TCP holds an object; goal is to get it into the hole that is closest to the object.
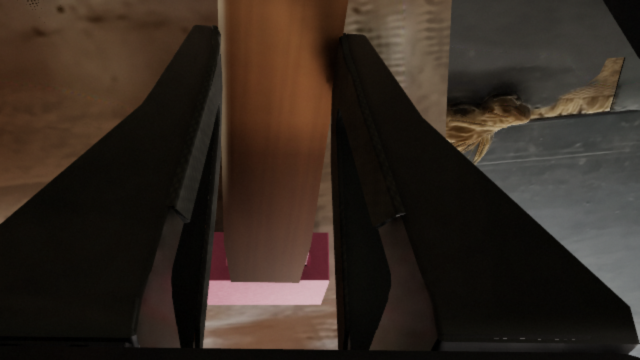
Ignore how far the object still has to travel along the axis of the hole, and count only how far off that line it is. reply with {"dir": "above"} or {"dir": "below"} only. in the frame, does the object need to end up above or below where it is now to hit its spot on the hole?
{"dir": "above"}
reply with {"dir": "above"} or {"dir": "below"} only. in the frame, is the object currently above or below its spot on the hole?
{"dir": "below"}
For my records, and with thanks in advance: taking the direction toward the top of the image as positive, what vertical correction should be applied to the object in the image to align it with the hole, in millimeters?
+15.5 mm
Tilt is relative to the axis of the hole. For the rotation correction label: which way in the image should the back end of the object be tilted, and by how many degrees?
Left, 2°
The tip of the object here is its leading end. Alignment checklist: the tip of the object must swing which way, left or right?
right
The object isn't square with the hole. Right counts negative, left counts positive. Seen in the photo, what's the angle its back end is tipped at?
-2°
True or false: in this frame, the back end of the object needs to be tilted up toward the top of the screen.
False
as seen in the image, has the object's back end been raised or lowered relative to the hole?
it's been raised.
